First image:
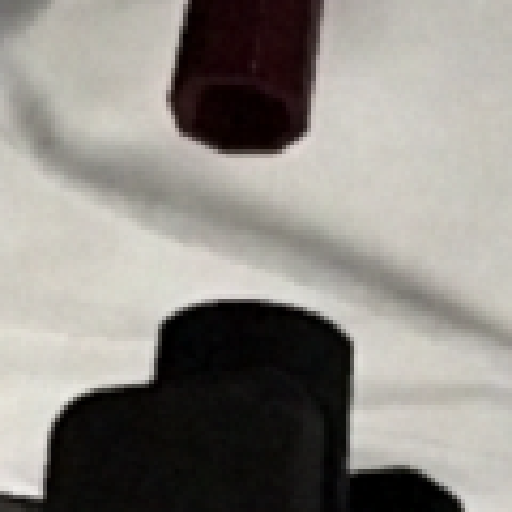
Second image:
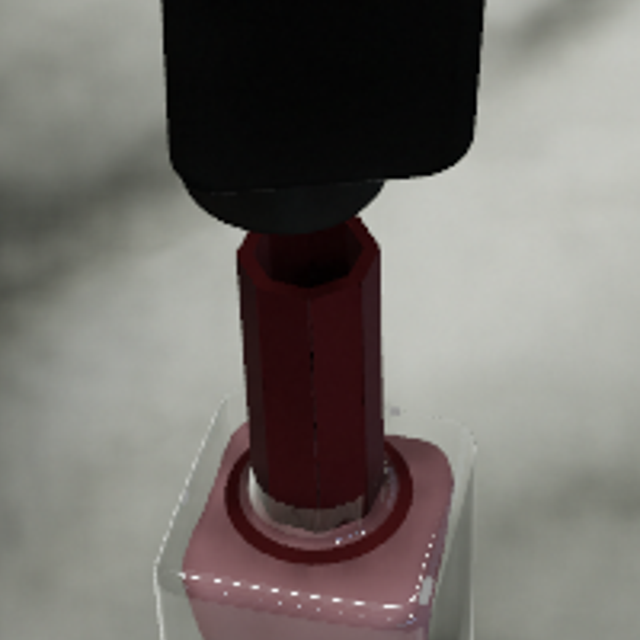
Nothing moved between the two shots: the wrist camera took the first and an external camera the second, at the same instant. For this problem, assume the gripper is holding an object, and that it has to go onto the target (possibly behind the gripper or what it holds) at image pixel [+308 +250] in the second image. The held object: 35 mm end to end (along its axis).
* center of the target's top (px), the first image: (237, 116)
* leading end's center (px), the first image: (255, 342)
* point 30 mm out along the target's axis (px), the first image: (190, 432)
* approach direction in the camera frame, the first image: [0.07, -0.73, 0.68]
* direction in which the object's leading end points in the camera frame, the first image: [0.04, -0.74, 0.67]
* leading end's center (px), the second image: (285, 165)
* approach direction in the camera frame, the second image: [-0.02, 0.78, 0.63]
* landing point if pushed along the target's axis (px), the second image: (293, 321)
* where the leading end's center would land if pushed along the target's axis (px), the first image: (277, 172)
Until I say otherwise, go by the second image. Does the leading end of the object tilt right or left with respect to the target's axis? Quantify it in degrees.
left, 1°
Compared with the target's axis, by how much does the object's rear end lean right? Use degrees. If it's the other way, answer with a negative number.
1
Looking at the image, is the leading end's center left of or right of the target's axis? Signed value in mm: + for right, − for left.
-1.6
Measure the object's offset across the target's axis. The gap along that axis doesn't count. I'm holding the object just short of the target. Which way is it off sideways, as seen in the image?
Left.
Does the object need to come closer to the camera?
No.
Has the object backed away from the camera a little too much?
No
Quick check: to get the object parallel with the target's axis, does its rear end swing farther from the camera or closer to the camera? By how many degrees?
farther, 1°
